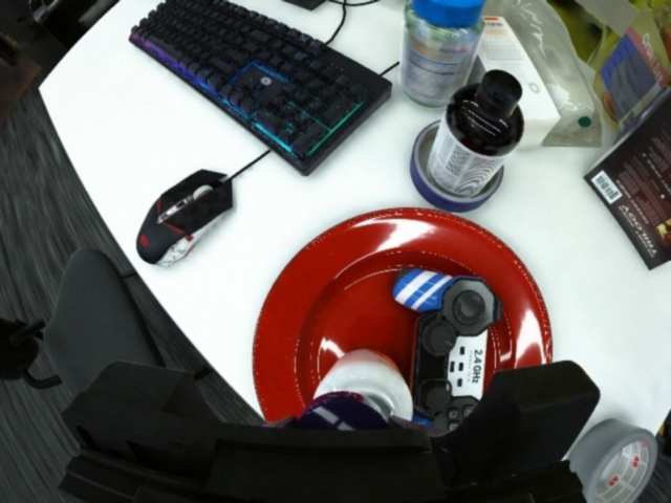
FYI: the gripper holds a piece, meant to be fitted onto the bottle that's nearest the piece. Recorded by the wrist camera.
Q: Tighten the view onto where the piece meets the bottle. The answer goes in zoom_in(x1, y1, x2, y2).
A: zoom_in(260, 320, 420, 480)
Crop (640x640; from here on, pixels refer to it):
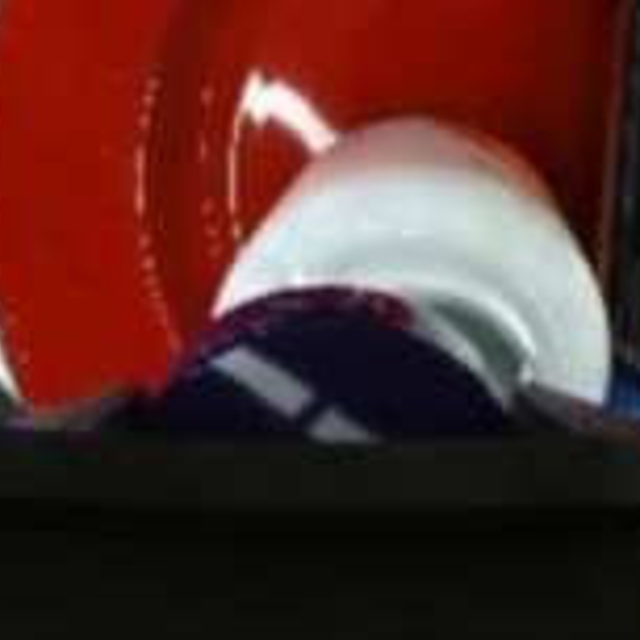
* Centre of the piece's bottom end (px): [326, 456]
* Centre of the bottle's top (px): [403, 421]
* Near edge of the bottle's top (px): [427, 286]
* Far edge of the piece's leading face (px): [297, 609]
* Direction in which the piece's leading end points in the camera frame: [0.02, 0.18, 0.98]
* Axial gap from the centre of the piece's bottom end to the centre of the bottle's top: 13 mm
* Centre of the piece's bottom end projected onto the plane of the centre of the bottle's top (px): [334, 424]
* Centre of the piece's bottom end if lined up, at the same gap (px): [399, 453]
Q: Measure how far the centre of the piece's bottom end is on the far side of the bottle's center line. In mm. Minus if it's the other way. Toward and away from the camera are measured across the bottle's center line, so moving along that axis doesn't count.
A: 2
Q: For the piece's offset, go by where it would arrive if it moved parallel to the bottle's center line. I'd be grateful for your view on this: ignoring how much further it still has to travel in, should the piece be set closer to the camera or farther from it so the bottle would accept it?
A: closer
